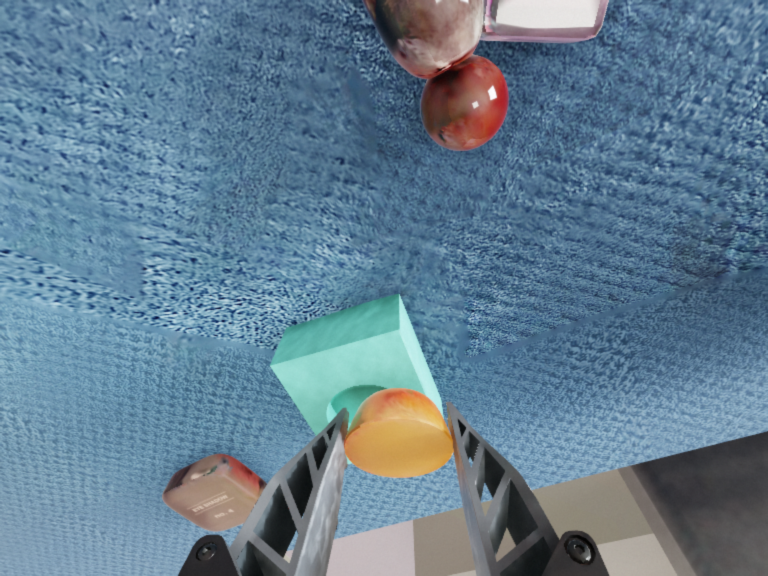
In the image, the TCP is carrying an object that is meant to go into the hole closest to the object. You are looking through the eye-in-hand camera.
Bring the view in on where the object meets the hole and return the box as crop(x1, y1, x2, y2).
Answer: crop(240, 240, 510, 510)
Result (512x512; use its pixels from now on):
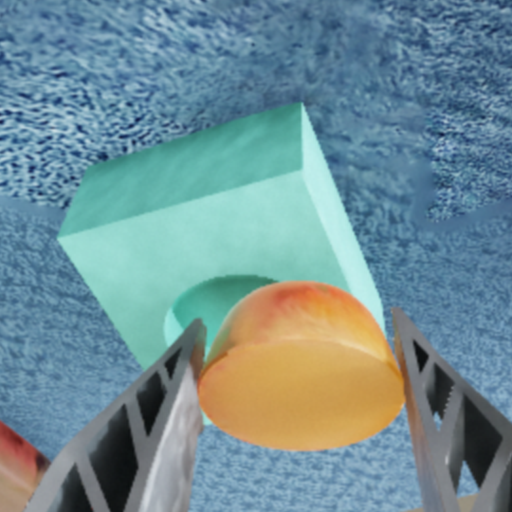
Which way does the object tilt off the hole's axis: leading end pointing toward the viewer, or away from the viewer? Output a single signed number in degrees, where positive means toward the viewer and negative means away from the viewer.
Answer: 7
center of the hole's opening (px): [244, 334]
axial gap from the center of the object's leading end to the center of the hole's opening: 13.5 mm
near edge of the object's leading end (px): [303, 277]
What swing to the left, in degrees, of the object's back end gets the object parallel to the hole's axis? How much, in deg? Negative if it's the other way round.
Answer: 0
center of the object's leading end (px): [299, 324]
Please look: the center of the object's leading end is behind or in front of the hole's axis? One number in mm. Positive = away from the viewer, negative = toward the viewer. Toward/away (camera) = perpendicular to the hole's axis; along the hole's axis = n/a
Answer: -18.7
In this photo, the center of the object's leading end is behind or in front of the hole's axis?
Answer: in front
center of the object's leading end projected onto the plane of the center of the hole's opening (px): [299, 278]
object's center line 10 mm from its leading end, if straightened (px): [300, 364]
